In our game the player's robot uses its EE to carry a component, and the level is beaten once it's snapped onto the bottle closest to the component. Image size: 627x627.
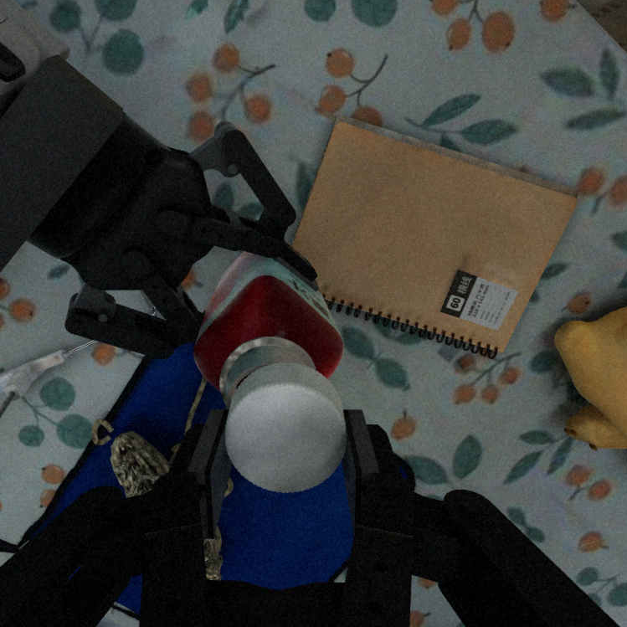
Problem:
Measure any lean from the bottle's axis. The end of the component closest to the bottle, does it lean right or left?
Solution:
It leans right.
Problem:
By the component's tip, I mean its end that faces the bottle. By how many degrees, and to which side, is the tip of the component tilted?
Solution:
3° to the right
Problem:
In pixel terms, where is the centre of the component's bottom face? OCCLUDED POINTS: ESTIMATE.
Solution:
(286, 414)
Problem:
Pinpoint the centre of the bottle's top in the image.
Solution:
(269, 404)
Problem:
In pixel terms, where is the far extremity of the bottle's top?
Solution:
(271, 443)
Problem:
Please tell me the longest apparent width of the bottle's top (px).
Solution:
88 px
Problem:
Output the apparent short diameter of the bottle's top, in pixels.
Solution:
78 px
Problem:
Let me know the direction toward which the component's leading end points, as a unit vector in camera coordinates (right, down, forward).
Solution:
[0.03, -0.21, 0.98]
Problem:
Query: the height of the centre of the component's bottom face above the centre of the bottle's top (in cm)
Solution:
0.8 cm
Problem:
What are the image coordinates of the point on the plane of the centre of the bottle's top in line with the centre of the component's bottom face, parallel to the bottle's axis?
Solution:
(285, 403)
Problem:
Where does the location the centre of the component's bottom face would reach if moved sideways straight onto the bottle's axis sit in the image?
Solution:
(269, 415)
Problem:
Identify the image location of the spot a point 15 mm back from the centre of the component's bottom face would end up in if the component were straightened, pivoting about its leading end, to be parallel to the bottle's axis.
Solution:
(288, 439)
